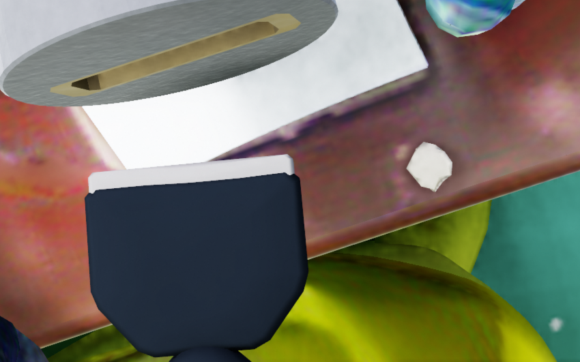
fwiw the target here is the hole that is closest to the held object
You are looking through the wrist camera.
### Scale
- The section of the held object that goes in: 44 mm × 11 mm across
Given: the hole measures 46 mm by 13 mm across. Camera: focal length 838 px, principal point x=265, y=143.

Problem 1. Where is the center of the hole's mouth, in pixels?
x=173, y=57

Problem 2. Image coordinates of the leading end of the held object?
x=191, y=164

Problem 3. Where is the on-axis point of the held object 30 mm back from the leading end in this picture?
x=203, y=311

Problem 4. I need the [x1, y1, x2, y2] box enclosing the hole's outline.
[65, 19, 282, 91]

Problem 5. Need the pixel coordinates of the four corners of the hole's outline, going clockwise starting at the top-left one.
x=65, y=84, x=264, y=19, x=282, y=31, x=94, y=91

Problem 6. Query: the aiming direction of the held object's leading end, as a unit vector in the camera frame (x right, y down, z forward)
[-0.09, -0.99, 0.11]

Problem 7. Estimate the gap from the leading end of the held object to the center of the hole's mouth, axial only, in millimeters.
24 mm

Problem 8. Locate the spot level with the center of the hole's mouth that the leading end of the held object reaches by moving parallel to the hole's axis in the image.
x=166, y=56

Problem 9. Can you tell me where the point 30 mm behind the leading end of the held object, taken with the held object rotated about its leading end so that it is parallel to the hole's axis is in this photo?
x=225, y=307

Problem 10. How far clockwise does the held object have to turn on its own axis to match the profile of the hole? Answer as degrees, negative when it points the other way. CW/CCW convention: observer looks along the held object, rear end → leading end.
-14

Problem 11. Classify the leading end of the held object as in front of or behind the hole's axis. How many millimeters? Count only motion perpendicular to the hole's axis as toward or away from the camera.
In front, 3 mm

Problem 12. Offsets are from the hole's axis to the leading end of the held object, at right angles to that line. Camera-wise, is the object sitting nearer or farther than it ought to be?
nearer

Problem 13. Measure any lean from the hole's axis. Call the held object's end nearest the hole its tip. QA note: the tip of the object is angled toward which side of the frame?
Right

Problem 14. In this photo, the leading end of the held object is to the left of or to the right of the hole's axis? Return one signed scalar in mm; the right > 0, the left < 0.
-2

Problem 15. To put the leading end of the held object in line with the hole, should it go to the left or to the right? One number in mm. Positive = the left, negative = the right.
-2

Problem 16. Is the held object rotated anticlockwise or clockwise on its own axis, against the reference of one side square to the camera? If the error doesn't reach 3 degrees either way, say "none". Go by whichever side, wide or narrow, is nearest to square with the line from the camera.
Anticlockwise

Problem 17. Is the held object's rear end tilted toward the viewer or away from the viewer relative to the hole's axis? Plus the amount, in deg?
Away, 1 degree
